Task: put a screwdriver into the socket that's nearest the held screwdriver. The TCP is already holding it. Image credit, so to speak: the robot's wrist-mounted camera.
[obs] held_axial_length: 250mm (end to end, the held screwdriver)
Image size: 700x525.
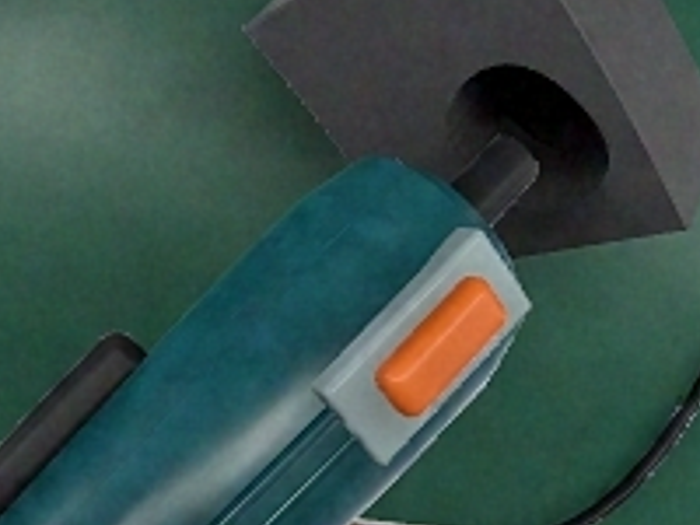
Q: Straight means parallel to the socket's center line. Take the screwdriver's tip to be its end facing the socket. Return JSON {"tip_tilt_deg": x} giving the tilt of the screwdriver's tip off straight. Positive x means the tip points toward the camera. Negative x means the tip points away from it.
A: {"tip_tilt_deg": 19}
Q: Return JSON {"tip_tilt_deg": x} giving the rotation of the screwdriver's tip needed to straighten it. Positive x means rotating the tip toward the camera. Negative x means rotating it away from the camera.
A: {"tip_tilt_deg": -19}
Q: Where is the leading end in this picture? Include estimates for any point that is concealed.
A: (517,156)
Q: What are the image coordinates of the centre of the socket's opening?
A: (525,141)
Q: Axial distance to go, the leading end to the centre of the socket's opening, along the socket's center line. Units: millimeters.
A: 4.9 mm
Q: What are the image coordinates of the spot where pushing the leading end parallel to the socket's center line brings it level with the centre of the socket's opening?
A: (526,140)
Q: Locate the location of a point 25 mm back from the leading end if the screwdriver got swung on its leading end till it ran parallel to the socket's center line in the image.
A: (458,252)
